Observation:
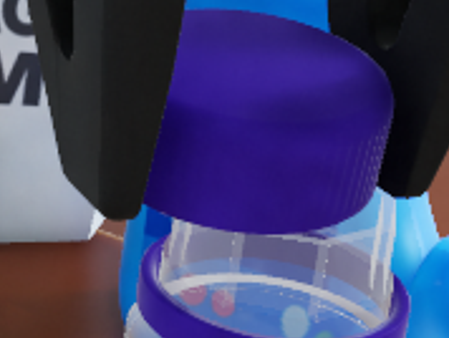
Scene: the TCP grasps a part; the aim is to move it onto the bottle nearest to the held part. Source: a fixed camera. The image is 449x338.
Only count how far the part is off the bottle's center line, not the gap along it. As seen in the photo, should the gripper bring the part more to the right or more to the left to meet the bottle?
It should bring it more to the right.
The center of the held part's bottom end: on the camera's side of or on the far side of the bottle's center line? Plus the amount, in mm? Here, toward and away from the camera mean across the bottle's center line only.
2 mm to the camera's side
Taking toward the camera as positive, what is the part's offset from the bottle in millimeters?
2 mm
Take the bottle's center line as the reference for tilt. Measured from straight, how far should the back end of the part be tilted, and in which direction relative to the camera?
7°, away from the camera
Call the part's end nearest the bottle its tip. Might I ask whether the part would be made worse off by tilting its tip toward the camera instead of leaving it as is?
No
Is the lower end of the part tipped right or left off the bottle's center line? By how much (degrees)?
1° left
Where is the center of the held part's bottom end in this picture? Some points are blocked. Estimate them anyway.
(235, 160)
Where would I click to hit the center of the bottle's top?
(288, 193)
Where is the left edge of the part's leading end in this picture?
(96, 136)
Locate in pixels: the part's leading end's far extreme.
(247, 100)
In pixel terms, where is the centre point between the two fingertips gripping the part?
(245, 193)
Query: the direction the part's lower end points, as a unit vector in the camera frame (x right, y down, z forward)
[-0.16, 0.94, 0.30]
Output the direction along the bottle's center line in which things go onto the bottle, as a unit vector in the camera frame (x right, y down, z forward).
[-0.15, 0.97, 0.19]
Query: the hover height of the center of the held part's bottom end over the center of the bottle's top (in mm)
3
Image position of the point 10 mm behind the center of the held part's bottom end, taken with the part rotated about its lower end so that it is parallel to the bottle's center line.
(249, 69)
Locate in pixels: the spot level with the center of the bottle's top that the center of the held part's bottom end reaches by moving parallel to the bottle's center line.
(231, 191)
